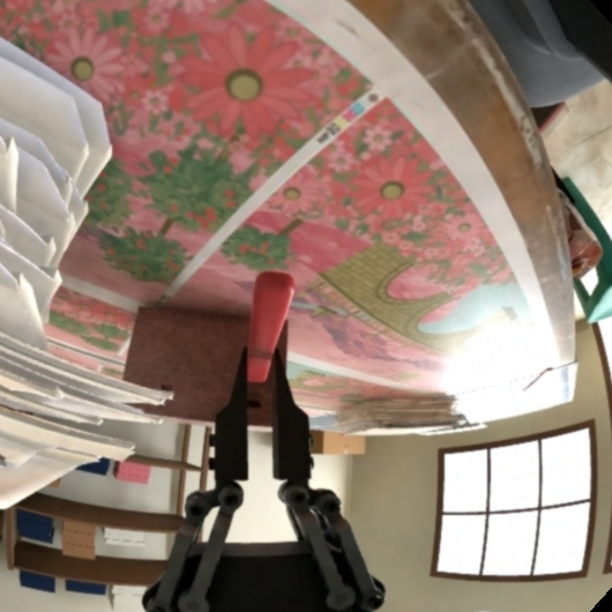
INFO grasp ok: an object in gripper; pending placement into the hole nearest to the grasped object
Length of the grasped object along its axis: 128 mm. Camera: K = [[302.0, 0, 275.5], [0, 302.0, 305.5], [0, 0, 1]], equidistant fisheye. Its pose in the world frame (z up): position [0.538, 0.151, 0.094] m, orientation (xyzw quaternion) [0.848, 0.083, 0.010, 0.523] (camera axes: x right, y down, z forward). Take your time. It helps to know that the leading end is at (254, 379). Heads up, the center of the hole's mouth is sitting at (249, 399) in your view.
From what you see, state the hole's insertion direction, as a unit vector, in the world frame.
[0.05, -1.00, 0.00]

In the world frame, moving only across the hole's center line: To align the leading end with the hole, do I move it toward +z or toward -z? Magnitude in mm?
+z, 11.8 mm

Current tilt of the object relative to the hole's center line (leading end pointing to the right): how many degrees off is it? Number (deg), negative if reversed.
-1

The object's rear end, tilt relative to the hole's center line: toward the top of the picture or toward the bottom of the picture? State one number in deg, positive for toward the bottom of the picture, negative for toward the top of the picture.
0

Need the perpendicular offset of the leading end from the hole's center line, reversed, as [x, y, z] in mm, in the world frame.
[-1.9, -0.1, 11.8]

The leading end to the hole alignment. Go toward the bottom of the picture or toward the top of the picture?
down

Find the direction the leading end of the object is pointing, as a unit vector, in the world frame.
[0.04, -1.00, -0.01]

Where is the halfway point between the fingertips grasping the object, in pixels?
(260, 344)

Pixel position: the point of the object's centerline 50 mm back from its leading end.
(258, 358)

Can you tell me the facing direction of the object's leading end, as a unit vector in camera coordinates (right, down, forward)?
[-0.11, 0.44, 0.89]

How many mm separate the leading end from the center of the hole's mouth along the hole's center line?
Unclear from nearly end-on: probably 0 to 17 mm. A look from the side would help.

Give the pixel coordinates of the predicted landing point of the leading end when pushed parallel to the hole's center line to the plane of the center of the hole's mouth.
(253, 383)

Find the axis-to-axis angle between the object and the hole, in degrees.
1 deg
